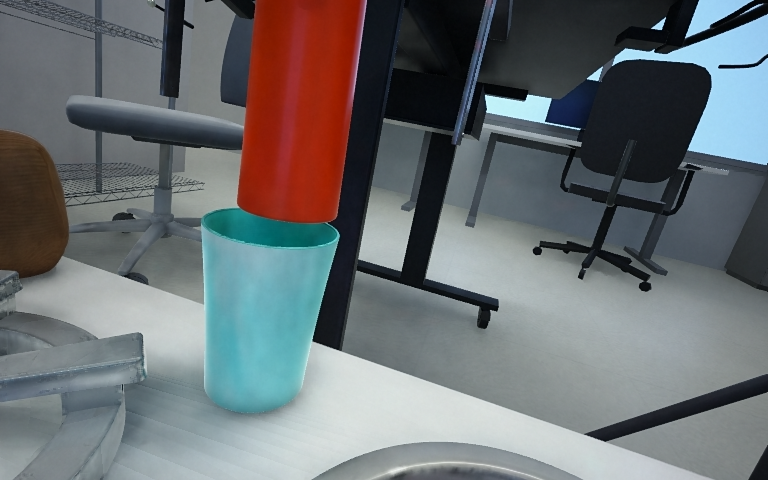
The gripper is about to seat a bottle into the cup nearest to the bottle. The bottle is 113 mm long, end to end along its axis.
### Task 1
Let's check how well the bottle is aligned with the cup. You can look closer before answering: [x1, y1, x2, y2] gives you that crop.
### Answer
[140, 0, 520, 380]
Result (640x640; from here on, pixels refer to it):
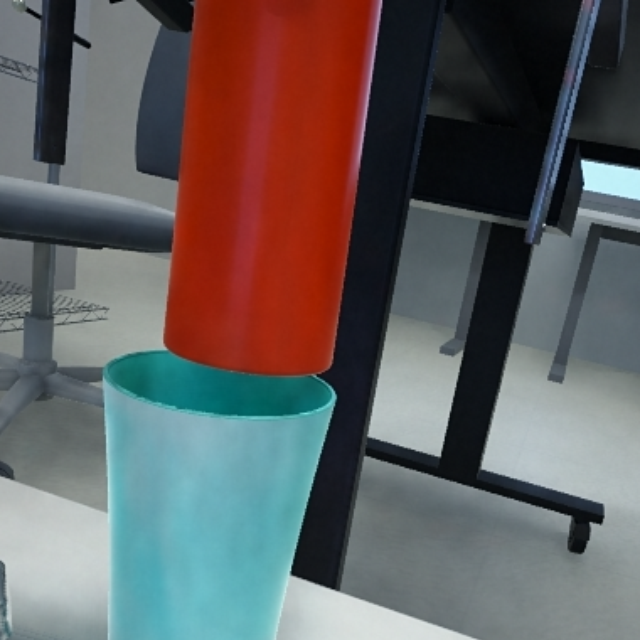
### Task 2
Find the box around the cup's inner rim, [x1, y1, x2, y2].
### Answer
[108, 350, 331, 415]
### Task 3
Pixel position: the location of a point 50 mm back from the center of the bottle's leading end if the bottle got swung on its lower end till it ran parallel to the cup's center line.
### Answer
(281, 110)
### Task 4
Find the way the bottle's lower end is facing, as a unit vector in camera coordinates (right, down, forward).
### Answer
[-0.18, 0.95, 0.24]
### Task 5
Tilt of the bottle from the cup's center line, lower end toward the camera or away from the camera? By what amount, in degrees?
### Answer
Toward, 2°
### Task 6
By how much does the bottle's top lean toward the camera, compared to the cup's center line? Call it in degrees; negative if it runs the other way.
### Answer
-2
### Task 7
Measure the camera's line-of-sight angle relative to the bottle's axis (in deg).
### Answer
78°
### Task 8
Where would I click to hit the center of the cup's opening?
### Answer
(225, 379)
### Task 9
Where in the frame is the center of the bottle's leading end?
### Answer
(249, 356)
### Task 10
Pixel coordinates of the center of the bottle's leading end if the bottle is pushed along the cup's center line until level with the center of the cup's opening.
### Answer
(246, 381)
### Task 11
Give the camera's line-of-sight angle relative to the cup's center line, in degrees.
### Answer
74°
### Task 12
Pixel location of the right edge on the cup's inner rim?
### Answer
(331, 392)
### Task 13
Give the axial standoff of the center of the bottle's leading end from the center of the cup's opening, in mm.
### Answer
5.8 mm
